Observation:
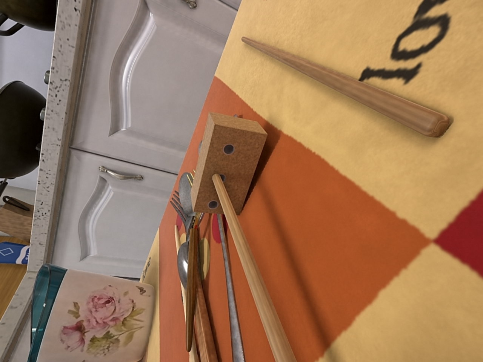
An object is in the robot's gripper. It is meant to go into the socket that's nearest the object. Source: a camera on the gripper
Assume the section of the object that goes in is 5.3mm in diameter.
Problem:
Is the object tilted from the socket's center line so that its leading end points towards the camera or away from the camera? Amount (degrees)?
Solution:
towards, 7°
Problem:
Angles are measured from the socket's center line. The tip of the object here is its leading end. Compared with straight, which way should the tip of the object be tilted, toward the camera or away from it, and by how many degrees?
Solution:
Away from the camera, 7°
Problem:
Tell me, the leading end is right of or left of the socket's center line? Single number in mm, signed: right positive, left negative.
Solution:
-2.4
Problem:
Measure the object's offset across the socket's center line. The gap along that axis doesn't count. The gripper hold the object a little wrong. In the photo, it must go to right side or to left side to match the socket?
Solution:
Right side
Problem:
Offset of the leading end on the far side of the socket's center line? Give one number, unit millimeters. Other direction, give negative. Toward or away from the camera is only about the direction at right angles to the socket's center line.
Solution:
-3.0
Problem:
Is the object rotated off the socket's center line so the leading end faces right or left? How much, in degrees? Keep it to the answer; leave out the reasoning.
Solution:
left, 2°
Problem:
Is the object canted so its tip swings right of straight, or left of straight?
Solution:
Left
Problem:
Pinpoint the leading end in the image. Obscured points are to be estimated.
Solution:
x=215, y=176
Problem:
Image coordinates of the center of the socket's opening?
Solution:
x=220, y=178
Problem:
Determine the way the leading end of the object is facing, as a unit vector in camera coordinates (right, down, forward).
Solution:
[-0.30, -0.61, 0.74]
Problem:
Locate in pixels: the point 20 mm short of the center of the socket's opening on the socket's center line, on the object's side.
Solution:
x=226, y=196
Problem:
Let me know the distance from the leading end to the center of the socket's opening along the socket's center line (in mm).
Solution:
0.6 mm
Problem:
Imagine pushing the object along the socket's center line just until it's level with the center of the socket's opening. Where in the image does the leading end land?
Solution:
x=215, y=175
